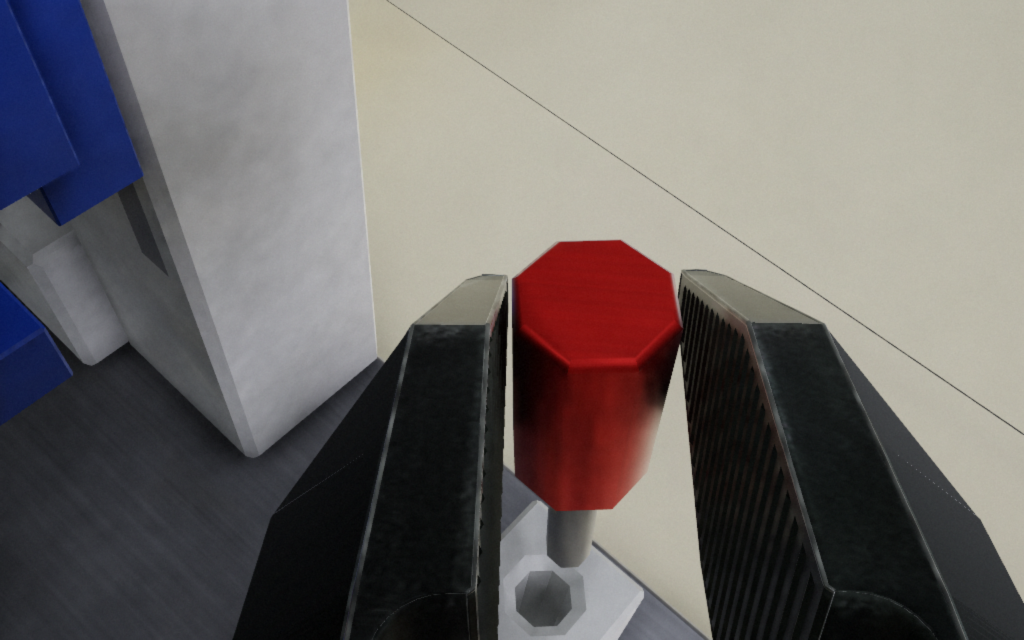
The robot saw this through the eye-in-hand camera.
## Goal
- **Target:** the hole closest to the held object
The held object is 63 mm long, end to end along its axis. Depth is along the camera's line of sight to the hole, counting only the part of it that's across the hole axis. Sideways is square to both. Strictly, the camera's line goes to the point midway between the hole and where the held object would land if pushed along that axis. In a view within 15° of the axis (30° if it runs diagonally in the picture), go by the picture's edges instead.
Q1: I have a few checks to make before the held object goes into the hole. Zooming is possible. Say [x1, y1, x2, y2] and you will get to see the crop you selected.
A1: [500, 370, 770, 640]
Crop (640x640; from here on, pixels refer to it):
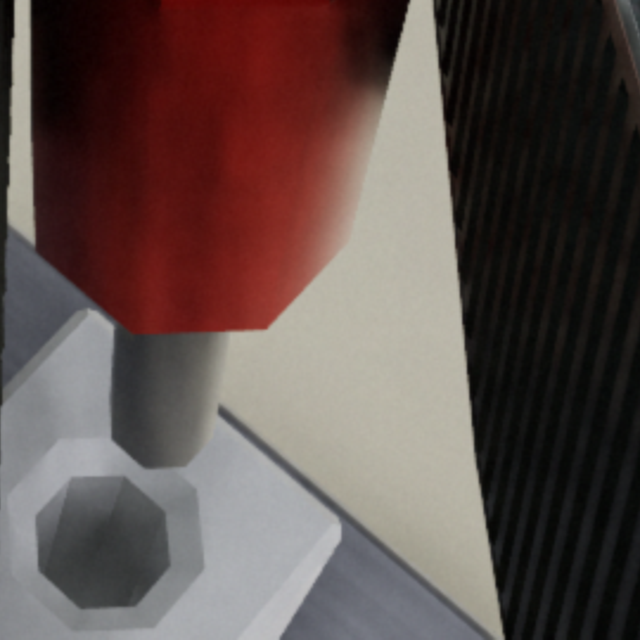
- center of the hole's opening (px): [105, 531]
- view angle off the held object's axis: 21°
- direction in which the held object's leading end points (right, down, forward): [0.01, 0.59, 0.81]
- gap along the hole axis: 16.1 mm
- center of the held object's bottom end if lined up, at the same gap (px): [132, 448]
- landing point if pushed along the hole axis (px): [127, 532]
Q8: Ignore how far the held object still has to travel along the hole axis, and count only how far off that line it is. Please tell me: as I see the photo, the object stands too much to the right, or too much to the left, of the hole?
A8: Too much to the right
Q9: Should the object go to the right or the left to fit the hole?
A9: It should go to the left.
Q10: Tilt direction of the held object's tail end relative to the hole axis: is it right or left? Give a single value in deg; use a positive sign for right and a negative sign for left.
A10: -5
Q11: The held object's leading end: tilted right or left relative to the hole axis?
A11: right
